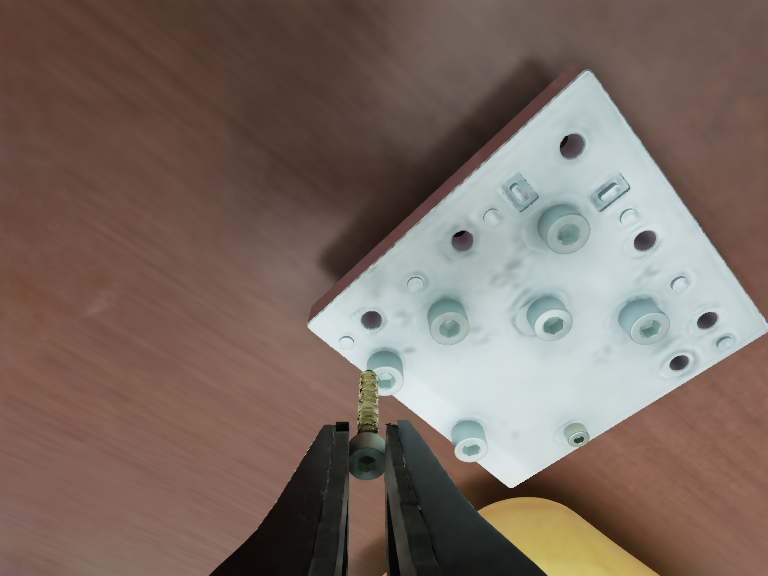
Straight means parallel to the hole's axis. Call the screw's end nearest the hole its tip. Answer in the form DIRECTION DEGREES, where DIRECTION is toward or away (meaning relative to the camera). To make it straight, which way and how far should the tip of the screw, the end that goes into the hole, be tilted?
toward 9
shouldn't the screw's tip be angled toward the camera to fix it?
yes
